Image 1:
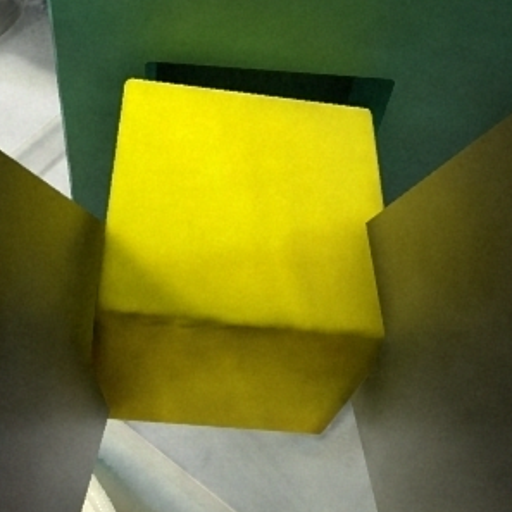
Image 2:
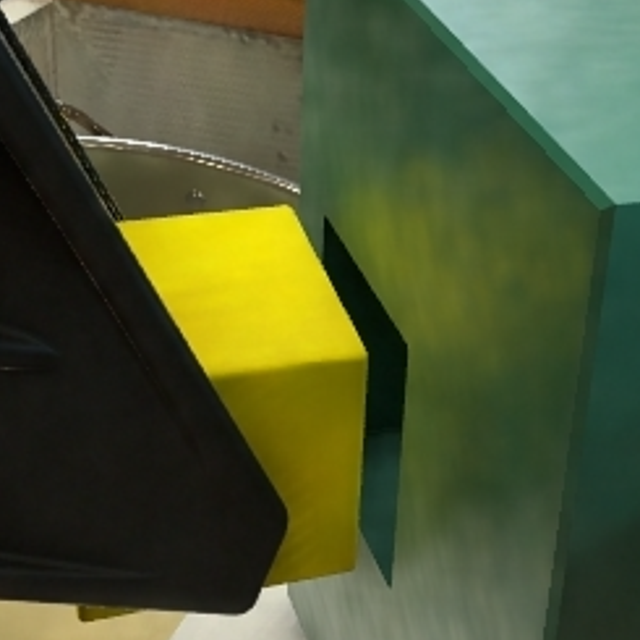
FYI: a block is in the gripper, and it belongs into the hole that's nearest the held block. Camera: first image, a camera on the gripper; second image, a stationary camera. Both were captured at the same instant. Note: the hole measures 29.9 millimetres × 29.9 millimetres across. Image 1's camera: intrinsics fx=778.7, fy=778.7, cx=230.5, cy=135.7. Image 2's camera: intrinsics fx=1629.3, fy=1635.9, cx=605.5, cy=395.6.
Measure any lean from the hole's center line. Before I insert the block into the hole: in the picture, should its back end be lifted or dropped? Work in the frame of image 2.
Lifted
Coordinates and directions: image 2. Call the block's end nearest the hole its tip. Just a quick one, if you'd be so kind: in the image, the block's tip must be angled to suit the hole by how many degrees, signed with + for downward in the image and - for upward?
+2°
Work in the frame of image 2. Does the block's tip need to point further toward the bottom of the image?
Yes
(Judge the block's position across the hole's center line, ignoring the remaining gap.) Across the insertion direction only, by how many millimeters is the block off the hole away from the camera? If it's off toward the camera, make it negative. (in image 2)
+3.2 mm
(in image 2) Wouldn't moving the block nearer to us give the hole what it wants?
Yes
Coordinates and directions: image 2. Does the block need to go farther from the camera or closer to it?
Closer to the camera, by 3.2 mm.
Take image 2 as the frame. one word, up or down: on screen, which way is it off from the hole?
up
